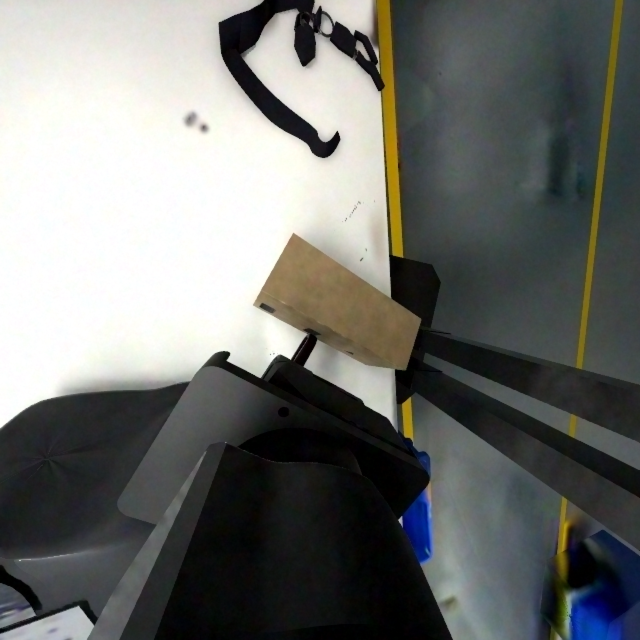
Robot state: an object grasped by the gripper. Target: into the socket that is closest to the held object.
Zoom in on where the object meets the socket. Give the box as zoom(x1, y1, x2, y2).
zoom(260, 300, 360, 400)
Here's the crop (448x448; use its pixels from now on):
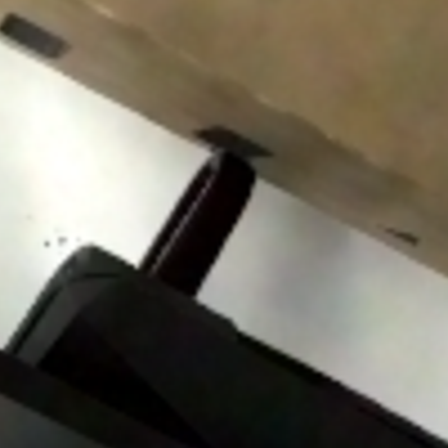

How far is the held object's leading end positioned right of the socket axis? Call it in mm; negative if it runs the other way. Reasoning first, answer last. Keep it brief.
Leading end at [239, 156], socket at [231, 143]
Gap along the axis ≈ 1.9 mm
Pushed straight in, it lands at [243, 147]
Its miss has a component of 12.8 px right
Scale that way ≈ 5.34 px/mm
Offset = 12.8 / 5.34 = 2.4 mm
So: +2.4

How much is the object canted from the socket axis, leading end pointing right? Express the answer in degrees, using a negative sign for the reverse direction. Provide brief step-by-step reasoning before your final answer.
Leading end at [239, 156]
20 mm back along its center line: [183, 250]
If it were straight, that would be at [194, 255]
The difference has a component of 11.9 px left
At about 5.51 px/mm, that's 11.9 / 5.51 = 2.2 mm
Its back end leans asin(2.2 / 20) = 6° that way, so its leading end points right
So: +6

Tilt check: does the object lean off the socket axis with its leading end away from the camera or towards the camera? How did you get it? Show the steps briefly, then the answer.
If it were straight, the object would be seen about 78° from end-on
It's seen about 85° from end-on
Its back end leans 85 - 78 = 7° away from the camera, so its leading end points towards the camera
So: towards

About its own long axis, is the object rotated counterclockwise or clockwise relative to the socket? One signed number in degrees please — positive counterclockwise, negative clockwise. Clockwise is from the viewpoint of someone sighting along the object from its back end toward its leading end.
+1

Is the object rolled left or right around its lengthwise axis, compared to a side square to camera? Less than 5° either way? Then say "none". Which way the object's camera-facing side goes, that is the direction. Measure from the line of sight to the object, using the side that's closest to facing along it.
right

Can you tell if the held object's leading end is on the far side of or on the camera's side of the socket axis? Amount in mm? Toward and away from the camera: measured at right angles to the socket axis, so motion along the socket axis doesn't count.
Unclear from this view: probably between 16.0 mm to the camera's side and 1.0 mm to the far side. A closer look or another angle would help.
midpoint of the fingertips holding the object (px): [134, 316]
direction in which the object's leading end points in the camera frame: [0.50, -0.85, 0.16]
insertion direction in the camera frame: [0.40, -0.88, 0.27]
